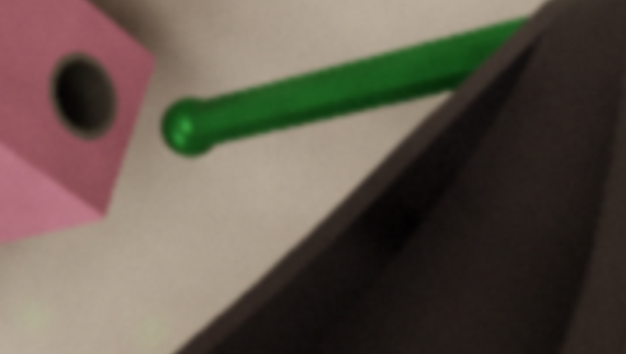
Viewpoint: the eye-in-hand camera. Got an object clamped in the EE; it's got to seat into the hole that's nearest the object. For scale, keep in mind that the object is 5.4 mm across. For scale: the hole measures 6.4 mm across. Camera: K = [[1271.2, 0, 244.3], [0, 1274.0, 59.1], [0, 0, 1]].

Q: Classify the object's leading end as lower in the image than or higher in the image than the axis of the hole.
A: Lower

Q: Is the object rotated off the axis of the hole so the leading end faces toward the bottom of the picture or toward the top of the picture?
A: Up

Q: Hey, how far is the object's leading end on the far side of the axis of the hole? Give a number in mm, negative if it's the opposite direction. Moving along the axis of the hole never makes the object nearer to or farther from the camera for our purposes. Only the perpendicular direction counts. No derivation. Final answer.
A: +5

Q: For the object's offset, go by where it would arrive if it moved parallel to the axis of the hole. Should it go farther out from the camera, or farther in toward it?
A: Farther in toward the camera, 5 mm.

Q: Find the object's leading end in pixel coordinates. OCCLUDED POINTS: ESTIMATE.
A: (169,132)

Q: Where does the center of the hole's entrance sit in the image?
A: (83,95)

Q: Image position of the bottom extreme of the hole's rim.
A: (94,130)

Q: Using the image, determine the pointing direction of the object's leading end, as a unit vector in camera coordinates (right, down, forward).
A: [-0.75, 0.21, 0.63]

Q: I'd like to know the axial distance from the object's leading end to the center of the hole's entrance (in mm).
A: 4

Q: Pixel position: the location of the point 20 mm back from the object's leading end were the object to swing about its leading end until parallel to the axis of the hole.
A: (345,82)
